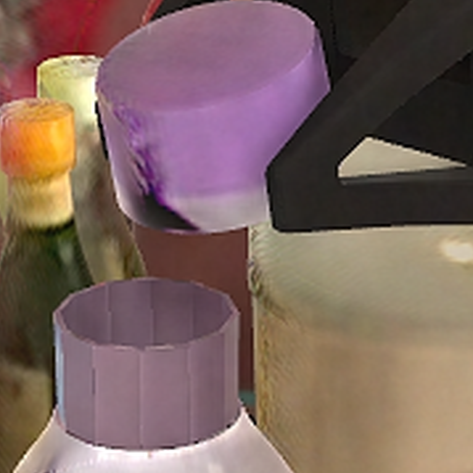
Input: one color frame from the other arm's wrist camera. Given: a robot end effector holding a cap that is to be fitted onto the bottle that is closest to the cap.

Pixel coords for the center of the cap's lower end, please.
(229,171)
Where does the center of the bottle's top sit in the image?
(145,312)
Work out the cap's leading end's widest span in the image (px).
233
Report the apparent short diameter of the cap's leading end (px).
114
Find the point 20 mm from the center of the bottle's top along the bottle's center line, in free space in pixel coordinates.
(144,230)
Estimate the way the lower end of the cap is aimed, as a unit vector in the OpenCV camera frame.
[0.25, 0.73, 0.64]
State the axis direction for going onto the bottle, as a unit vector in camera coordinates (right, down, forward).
[0.04, 0.85, 0.53]
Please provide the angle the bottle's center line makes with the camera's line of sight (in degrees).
66.9
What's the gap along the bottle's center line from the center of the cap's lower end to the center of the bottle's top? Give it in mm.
41 mm
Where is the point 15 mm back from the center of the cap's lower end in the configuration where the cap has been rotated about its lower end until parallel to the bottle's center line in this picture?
(230,101)
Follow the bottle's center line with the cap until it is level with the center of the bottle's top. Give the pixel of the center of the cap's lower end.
(228,348)
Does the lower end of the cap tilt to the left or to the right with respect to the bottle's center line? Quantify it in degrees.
11.1 degrees right
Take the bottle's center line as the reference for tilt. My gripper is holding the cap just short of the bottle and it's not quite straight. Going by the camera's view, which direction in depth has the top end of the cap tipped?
Toward the camera
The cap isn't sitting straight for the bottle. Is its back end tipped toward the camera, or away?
Toward
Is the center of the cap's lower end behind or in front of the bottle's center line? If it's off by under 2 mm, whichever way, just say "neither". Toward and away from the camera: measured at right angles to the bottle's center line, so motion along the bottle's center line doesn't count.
in front
